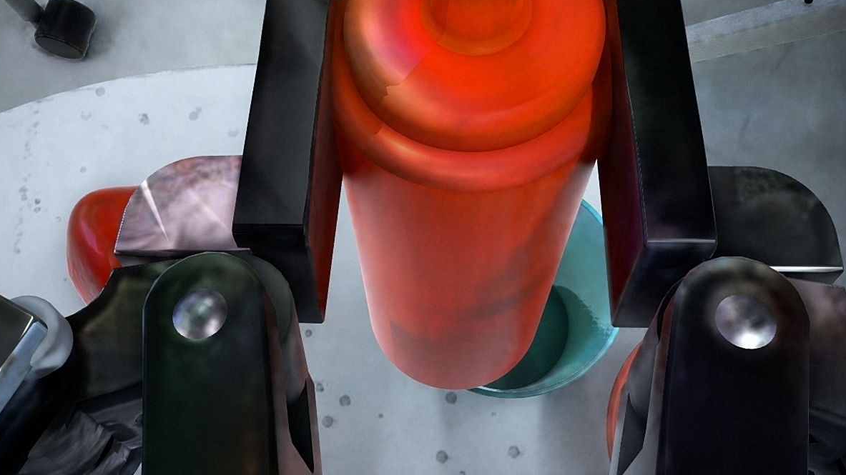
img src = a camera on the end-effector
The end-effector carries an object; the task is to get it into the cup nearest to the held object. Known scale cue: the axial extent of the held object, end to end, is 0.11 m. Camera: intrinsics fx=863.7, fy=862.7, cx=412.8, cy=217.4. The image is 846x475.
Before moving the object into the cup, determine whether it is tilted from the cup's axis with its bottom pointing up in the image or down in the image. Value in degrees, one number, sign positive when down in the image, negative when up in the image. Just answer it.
6
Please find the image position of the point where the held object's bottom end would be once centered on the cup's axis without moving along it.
(509,278)
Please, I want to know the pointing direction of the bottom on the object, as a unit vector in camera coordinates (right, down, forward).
[0.00, 0.37, 0.93]
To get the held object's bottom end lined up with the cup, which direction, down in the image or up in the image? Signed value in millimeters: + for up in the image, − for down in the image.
5.8
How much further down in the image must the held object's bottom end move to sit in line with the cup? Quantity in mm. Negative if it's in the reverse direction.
-5.8
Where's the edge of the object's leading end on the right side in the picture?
(538,307)
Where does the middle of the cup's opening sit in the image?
(509,282)
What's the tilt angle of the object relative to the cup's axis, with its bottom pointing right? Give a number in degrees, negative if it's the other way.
-4
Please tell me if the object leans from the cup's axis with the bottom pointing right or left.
Left
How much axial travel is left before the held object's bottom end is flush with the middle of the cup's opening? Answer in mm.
Hard to tell when looking along the axis: probably 0 to 11 mm. A side view would help.
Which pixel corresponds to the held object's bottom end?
(454,307)
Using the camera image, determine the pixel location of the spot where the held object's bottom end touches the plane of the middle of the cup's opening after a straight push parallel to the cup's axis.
(454,310)
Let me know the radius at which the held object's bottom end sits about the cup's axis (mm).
12.7 mm
